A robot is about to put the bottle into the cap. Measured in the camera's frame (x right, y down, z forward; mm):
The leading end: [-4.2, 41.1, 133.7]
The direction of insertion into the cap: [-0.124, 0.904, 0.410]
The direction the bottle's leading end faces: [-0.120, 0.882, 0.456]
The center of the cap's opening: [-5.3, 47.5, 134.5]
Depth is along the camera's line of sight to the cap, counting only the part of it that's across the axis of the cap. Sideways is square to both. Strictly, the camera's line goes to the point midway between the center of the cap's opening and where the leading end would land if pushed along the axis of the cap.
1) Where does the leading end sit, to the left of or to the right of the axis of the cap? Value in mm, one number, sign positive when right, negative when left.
0.2

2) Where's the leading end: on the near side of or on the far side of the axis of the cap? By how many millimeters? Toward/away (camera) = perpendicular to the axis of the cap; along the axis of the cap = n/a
far side, 1.9 mm

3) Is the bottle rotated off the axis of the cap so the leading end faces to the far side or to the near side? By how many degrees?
far side, 3 deg
